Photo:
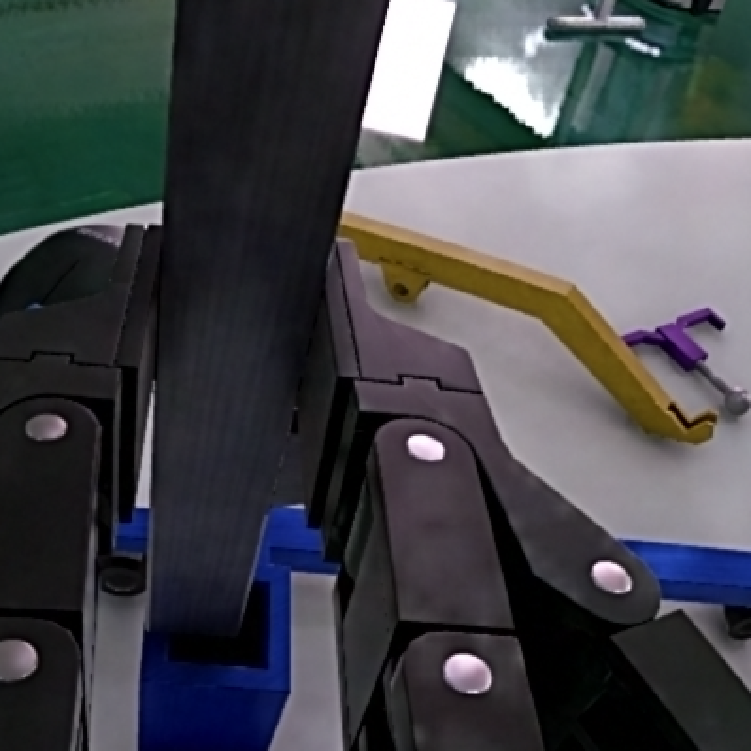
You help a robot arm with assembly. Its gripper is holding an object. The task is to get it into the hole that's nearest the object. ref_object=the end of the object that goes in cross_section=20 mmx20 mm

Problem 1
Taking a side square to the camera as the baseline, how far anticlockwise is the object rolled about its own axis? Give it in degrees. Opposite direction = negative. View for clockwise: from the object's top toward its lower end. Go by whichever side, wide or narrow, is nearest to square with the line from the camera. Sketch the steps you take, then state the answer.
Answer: Across its lower end, its midline runs from (148, 592) to (239, 598)
Square to the camera, that would run from (148, 589) to (239, 601)
So it's rolled about 4° anticlockwise
Answer: 4

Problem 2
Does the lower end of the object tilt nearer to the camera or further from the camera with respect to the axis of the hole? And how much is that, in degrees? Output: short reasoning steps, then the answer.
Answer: Lower end at (194, 595)
50 mm back along its center line: (211, 462)
If it were straight, that would be at (213, 445)
The difference has a component of 16.5 px nearer to the camera
At about 4.4 px/mm, that's 16.5 / 4.4 = 3.7 mm
Its top leans asin(3.7 / 50) = 4° that way, so its lower end points further from the camera
Answer: further, 4 degrees

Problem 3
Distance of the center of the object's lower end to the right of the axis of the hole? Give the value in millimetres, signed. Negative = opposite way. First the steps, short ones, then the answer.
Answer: Lower end at (194, 595), hole at (218, 620)
Gap along the axis ≈ 1.7 mm
Pushed straight in, it lands at (193, 599)
Its miss has a component of 27.8 px to the left
Scale that way ≈ 4.56 px/mm
Offset = 27.8 / 4.56 = 6.1 mm
Answer: -6.1

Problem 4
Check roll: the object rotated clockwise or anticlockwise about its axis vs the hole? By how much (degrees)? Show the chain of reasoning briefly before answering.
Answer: Across its lower end, its midline runs from (148, 592) to (239, 598)
Matched to the hole, that would run from (148, 591) to (239, 599)
So it's rolled about 1° anticlockwise
Answer: anticlockwise, 1 degree

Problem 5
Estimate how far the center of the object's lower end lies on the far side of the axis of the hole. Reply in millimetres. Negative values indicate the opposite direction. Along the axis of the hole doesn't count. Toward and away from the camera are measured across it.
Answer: 4.5

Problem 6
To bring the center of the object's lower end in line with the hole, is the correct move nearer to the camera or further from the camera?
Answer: nearer
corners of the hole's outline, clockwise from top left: (173, 575), (267, 583), (265, 668), (165, 660)
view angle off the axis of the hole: 30 degrees
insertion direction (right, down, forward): [-0.10, 0.58, 0.81]
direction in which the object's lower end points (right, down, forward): [-0.10, 0.52, 0.85]
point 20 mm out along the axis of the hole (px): (227, 571)
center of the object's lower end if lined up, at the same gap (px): (219, 617)
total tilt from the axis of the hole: 4 degrees
